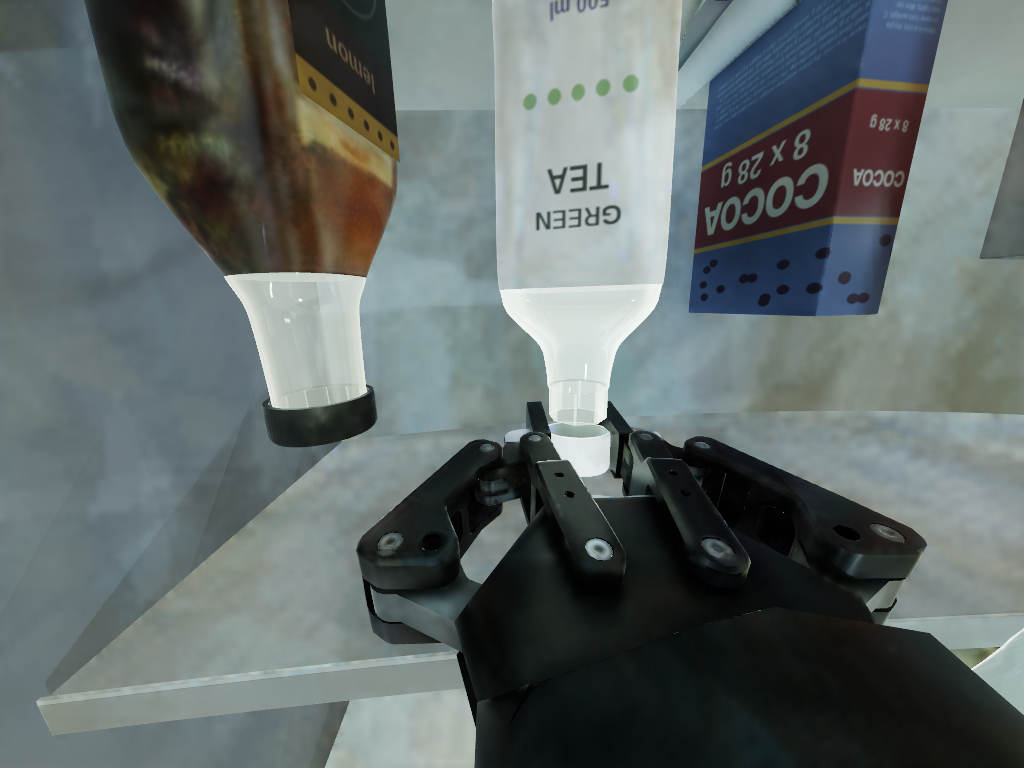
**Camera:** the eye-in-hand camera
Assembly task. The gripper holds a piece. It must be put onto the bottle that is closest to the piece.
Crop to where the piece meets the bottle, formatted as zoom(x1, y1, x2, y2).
zoom(520, 360, 640, 480)
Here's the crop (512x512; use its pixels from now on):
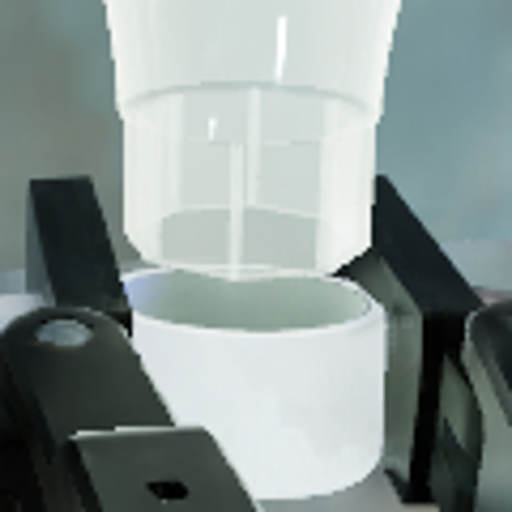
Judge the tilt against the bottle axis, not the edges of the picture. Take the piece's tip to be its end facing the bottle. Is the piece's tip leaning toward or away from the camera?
It's leaning away from the camera.
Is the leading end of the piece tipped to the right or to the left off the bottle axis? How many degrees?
0°
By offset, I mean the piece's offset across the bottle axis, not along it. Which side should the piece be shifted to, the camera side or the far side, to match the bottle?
The camera side, 2 mm.
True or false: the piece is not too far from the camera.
False
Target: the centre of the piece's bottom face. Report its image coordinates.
(239, 297)
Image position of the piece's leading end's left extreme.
(97, 290)
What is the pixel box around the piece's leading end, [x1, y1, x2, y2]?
[96, 264, 386, 337]
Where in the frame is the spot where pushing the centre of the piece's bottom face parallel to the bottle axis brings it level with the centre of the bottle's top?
(240, 231)
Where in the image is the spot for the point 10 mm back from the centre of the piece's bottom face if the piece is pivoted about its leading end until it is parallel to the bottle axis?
(236, 383)
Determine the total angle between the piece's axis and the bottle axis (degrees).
7°
